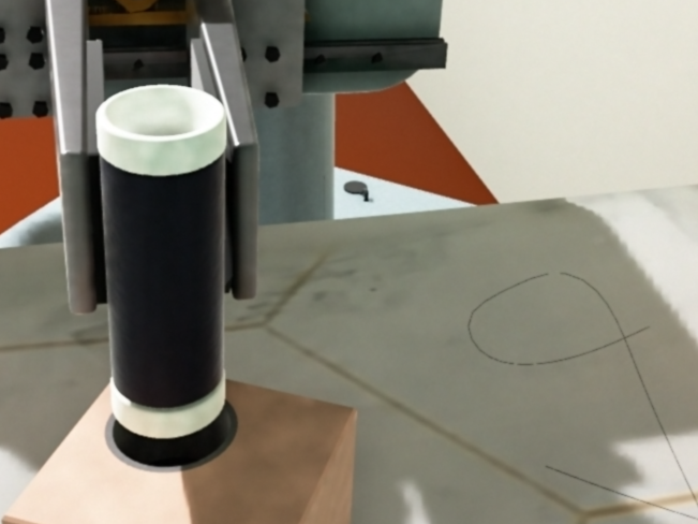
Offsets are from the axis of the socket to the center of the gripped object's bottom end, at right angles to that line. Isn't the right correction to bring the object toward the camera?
No
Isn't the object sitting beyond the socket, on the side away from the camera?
No
